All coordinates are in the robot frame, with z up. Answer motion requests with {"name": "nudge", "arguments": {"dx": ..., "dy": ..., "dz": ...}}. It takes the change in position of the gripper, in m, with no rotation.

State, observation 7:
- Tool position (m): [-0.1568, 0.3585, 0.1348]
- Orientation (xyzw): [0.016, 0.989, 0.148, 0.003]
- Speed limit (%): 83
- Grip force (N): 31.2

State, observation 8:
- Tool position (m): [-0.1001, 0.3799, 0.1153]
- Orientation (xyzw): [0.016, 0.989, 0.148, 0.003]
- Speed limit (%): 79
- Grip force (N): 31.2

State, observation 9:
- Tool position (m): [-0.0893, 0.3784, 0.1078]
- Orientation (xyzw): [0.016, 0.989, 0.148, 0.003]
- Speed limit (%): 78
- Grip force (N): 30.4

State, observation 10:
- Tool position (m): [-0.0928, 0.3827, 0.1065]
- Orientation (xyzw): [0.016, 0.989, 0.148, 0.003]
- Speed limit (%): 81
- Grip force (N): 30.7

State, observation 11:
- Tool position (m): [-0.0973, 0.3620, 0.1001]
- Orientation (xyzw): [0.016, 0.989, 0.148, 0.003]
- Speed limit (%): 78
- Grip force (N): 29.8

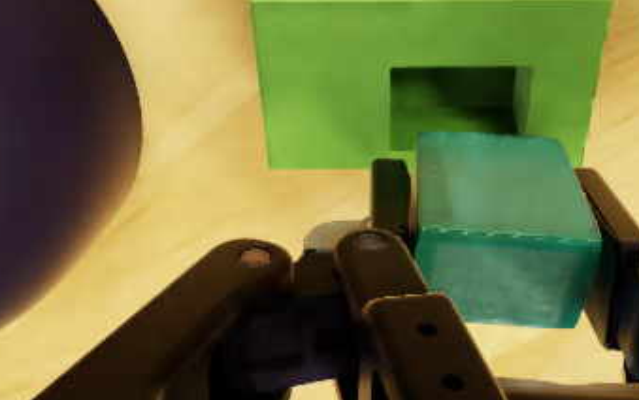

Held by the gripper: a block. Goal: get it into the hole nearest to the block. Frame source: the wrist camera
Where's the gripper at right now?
[-0.0973, 0.3620, 0.1001]
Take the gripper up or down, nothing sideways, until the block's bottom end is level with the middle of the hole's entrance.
{"name": "nudge", "arguments": {"dx": 0.0000, "dy": 0.0000, "dz": -0.0236}}
